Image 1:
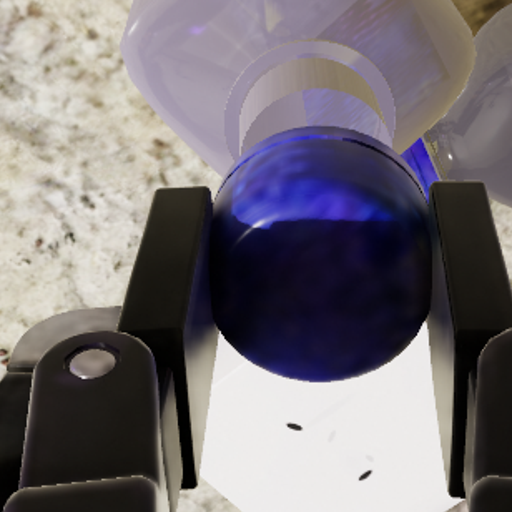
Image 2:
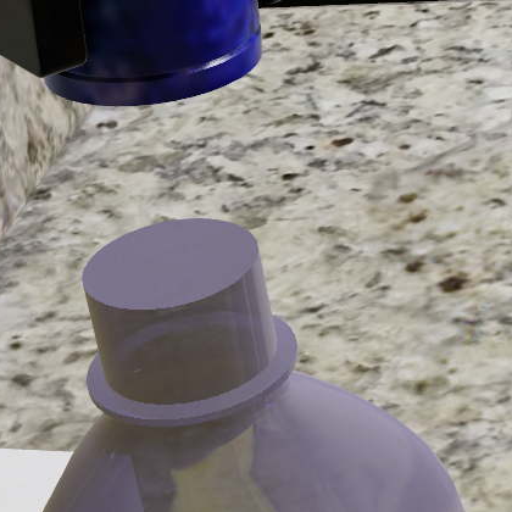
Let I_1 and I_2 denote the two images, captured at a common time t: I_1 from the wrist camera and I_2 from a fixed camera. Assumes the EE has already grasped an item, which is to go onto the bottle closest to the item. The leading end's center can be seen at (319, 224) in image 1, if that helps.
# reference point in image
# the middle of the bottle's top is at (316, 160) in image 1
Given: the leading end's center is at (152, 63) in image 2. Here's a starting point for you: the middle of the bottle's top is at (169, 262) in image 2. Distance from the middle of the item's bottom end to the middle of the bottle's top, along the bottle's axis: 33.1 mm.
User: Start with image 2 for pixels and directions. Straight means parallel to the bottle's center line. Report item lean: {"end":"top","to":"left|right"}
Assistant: {"end":"top","to":"right"}

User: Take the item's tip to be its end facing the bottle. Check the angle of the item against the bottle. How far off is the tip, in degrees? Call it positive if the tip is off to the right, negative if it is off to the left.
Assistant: -4.3°

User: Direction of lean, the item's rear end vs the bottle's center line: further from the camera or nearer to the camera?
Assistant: further

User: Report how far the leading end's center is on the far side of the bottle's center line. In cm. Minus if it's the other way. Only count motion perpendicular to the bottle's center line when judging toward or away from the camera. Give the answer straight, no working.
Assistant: -0.4

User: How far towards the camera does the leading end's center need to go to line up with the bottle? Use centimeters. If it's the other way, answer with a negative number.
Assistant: -0.4
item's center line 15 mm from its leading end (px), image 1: (318, 281)
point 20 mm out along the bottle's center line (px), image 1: (326, 214)
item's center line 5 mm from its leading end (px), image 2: (148, 29)
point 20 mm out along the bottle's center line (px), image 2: (142, 140)
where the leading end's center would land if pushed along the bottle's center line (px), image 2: (198, 269)
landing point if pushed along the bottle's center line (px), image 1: (304, 133)

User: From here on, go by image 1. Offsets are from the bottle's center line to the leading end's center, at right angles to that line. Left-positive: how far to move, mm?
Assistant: -1 mm
